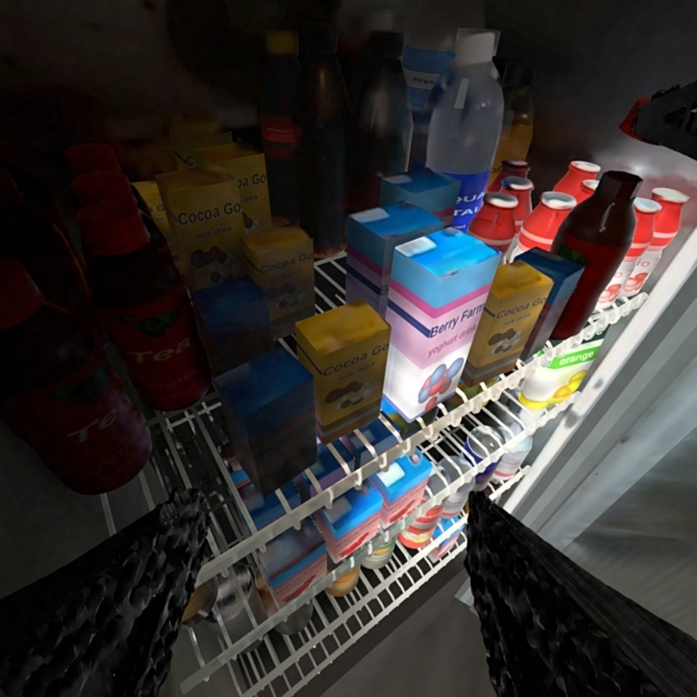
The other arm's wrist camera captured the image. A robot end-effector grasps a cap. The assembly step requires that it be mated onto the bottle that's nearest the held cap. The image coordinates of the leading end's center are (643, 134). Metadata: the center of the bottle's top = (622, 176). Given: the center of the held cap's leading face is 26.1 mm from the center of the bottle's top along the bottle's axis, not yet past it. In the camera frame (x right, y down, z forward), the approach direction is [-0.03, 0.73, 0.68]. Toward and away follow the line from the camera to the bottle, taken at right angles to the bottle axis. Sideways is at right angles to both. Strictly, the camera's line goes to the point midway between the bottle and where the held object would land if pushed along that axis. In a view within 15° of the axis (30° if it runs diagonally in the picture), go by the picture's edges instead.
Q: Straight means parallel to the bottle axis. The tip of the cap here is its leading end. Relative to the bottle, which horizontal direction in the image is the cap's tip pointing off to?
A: Left
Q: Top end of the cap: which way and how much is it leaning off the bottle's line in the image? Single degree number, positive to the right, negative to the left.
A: 10.2°
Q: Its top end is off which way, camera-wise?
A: Toward the camera.
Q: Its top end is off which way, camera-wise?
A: Toward the camera.
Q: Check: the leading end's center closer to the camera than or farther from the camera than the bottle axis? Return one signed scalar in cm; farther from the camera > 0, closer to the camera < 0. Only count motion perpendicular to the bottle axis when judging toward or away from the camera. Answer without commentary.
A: -0.22
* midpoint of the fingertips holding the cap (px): (645, 116)
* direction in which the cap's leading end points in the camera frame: [-0.15, 0.63, 0.76]
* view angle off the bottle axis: 75.0°
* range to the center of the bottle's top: 34.4 cm
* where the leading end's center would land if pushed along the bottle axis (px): (621, 177)
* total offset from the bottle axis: 0.22 cm
